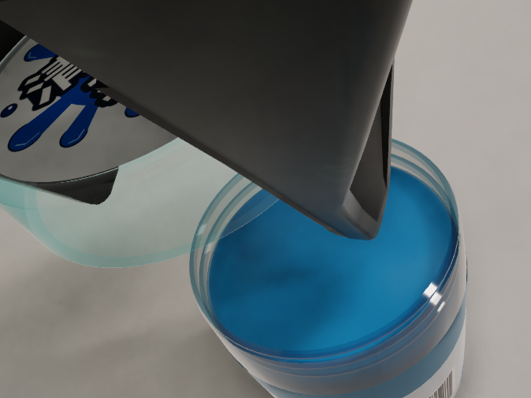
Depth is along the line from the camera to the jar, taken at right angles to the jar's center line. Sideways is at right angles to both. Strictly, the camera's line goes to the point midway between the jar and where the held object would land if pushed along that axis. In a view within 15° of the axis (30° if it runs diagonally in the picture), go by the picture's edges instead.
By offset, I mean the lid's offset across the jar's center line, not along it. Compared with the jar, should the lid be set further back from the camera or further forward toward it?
Further forward

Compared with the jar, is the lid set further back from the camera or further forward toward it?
Further back

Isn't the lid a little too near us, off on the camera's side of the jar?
No

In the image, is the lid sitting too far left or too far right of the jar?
Left

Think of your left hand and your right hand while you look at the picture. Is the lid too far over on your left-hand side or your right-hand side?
It's too far over on the left-hand side.
